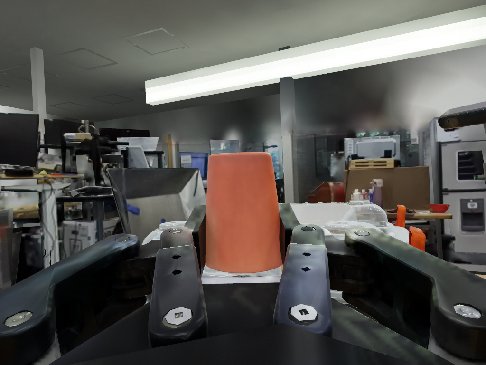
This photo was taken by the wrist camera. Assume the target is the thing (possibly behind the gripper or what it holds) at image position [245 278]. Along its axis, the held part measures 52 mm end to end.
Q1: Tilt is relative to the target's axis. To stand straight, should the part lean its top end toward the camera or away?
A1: away
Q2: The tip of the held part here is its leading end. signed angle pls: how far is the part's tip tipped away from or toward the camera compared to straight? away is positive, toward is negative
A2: +3°
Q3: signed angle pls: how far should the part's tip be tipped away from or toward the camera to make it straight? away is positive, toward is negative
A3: -3°
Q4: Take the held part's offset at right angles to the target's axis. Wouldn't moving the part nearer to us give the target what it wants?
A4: No
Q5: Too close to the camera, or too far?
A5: Too close.
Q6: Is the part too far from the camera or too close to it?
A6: Too close to the camera, by 2.4 mm.
